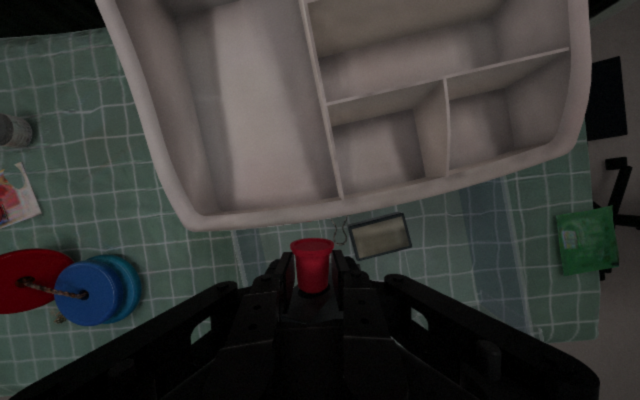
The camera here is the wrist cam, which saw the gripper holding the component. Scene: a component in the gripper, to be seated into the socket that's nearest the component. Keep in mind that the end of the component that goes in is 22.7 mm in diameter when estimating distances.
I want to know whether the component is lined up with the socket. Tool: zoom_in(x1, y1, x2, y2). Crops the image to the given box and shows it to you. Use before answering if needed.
zoom_in(280, 240, 400, 360)
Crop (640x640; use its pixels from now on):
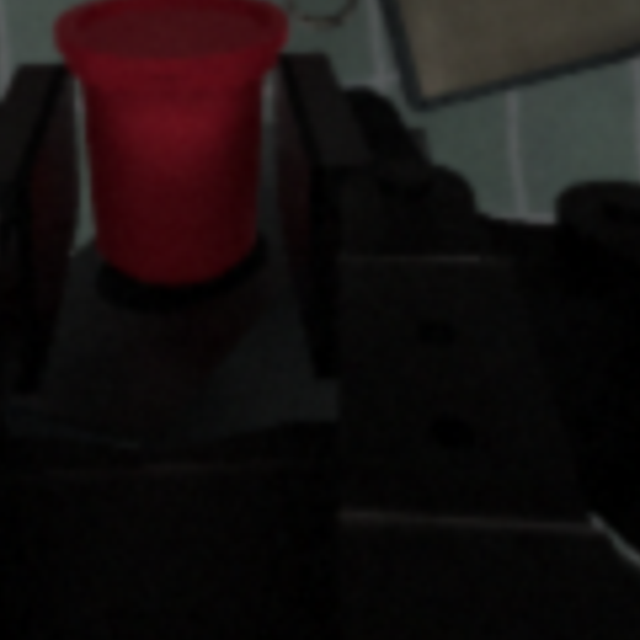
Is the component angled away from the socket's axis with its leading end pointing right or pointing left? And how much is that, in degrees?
9° left
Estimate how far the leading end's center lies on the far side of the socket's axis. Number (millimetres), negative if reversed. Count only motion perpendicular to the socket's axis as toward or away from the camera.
-7
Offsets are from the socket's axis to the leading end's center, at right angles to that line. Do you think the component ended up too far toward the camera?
Yes
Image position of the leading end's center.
(175, 249)
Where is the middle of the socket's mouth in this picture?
(181, 262)
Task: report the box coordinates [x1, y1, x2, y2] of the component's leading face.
[99, 212, 251, 291]
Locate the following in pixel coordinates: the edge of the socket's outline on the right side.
(267, 242)
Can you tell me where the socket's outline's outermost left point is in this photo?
(94, 283)
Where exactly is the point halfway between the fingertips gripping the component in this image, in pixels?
(175, 151)
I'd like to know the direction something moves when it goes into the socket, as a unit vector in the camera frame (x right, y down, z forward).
[0.18, 0.98, 0.04]
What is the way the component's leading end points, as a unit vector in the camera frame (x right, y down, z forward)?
[0.01, 1.00, 0.08]
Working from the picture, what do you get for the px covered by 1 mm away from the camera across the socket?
3.5
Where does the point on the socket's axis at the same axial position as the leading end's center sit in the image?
(174, 225)
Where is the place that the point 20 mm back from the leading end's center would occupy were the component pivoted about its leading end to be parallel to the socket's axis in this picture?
(147, 99)
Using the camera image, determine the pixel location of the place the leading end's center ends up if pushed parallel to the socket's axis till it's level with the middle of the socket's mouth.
(183, 288)
